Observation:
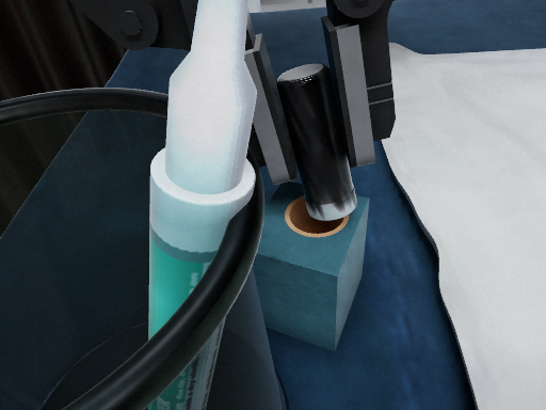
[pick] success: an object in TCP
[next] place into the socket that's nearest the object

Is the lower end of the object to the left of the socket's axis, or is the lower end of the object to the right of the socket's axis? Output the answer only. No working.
right
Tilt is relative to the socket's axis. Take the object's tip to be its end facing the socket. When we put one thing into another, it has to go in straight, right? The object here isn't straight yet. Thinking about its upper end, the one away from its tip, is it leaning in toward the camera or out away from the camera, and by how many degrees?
Out away from the camera, 8.3 degrees.
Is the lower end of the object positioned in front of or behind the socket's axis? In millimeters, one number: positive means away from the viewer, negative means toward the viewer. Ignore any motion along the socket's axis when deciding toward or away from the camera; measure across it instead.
-1.3
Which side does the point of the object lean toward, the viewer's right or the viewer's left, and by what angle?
The viewer's right, 11.4°
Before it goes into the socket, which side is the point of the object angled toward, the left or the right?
It's angled toward the right.
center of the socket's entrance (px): (316, 214)
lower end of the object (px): (332, 206)
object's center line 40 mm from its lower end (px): (305, 87)
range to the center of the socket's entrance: 14.1 cm
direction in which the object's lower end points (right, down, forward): [0.26, 0.82, 0.51]
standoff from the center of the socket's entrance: 4.7 mm
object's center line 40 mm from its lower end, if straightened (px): (334, 92)
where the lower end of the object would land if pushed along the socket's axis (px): (331, 217)
